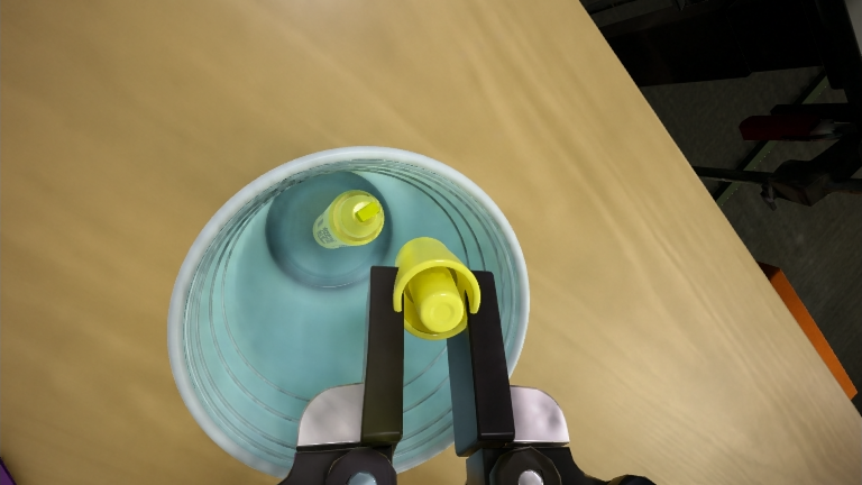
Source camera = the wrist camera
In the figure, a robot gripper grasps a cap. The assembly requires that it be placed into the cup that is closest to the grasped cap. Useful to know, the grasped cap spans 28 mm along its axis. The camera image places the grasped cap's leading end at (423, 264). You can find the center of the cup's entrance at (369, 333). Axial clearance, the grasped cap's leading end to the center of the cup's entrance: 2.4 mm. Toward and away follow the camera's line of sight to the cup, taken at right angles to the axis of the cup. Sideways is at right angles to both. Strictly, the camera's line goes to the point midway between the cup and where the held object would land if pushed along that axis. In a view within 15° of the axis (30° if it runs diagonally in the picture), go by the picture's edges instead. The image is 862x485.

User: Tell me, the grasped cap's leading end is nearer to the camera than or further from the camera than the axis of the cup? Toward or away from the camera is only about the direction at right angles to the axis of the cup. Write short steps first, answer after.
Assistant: Leading end at (423, 264), cup at (369, 333)
Gap along the axis ≈ 2.4 mm
Pushed straight in, it lands at (421, 261)
Its miss has a component of 35.3 px nearer to the camera
Scale that way ≈ 3.42 px/mm
Offset = 35.3 / 3.42 = 10.3 mm
So: nearer

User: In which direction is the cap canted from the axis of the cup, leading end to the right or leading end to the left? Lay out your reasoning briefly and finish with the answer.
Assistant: Leading end at (423, 264)
20 mm back along its center line: (435, 296)
If it were straight, that would be at (449, 292)
The difference has a component of 13.9 px to the left
At about 4.62 px/mm, that's 13.9 / 4.62 = 3.0 mm
Its rear end leans asin(3.0 / 20) = 9° that way, so its leading end points to the right
So: right
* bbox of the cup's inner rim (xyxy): [179, 160, 522, 479]
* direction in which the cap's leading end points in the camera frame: [-0.15, -0.30, 0.94]
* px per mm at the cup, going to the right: 3.8
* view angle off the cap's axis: 22°
